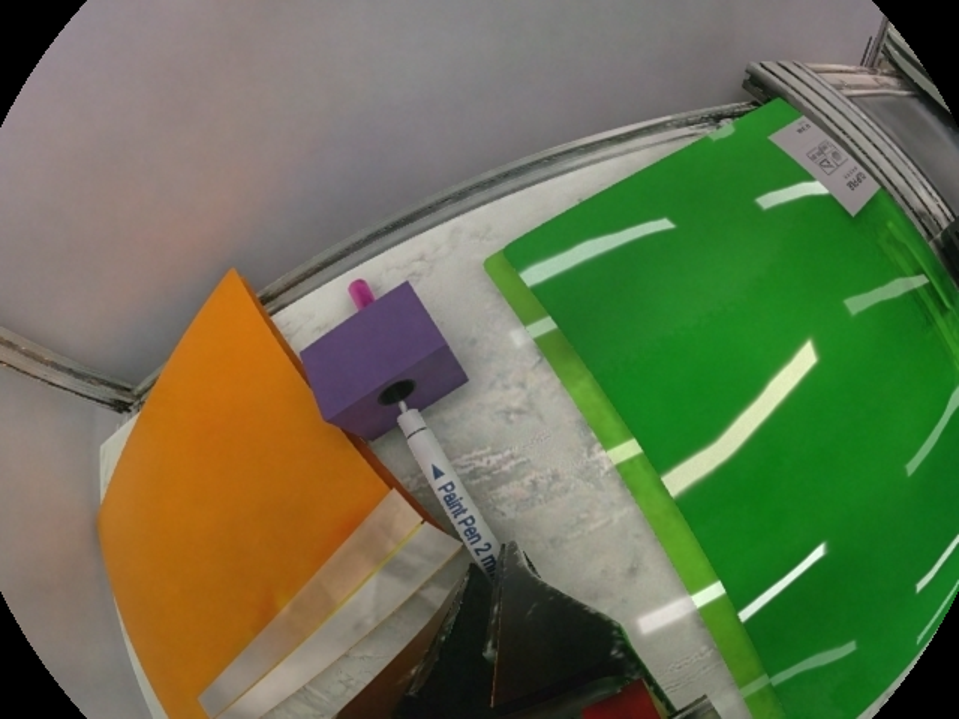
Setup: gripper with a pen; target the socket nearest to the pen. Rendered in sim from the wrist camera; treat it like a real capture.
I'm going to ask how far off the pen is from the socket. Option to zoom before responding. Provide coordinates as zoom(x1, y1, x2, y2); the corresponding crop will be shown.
zoom(340, 340, 490, 490)
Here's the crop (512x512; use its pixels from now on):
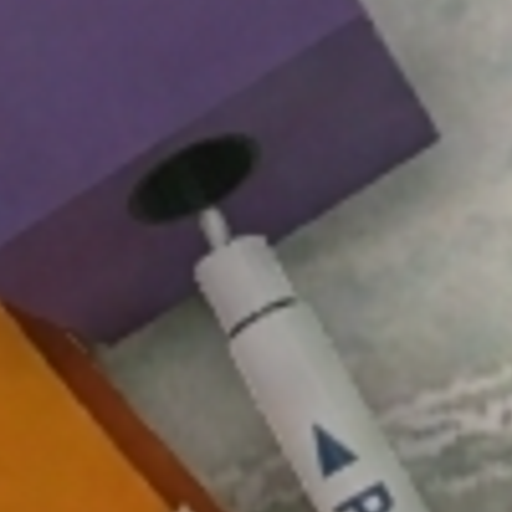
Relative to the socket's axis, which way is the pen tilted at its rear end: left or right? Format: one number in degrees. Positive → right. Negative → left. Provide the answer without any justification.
0
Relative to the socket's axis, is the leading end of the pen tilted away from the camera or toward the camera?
Toward
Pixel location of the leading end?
[205, 210]
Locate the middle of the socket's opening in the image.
[195, 180]
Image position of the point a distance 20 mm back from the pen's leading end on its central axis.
[296, 378]
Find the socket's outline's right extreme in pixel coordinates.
[253, 150]
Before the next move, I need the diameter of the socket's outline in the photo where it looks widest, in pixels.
129
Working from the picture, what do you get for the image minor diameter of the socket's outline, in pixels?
57
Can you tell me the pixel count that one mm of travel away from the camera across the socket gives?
4.2
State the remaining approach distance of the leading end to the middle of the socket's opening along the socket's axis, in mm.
4 mm
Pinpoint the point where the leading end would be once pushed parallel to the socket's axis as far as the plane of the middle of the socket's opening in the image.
[191, 182]
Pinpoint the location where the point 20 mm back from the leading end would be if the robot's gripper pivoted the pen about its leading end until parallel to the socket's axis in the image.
[293, 374]
